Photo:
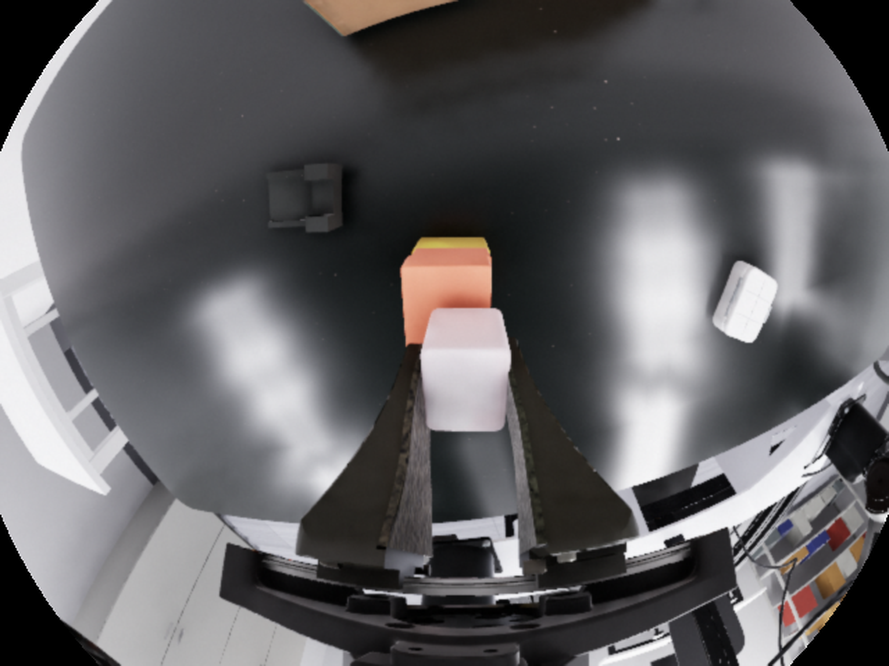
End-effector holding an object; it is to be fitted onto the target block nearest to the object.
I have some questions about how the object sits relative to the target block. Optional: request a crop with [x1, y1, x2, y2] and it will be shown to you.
[380, 260, 610, 490]
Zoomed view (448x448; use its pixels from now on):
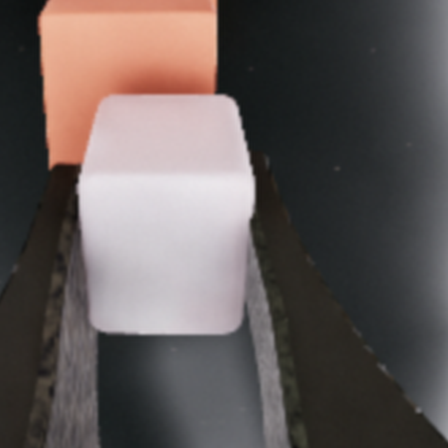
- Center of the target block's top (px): (129, 98)
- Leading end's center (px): (167, 168)
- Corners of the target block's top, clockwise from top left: (37, 11), (219, 10), (212, 178), (49, 177)
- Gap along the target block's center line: 2.7 mm
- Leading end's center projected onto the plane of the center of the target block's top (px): (167, 161)
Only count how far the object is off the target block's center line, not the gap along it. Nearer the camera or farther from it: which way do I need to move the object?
Nearer the camera.
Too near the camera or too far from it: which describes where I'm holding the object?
Too far from it.
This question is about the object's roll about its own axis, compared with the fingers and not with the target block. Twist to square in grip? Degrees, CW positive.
-5°
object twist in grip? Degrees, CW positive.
+5°
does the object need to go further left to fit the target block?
yes
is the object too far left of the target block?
no
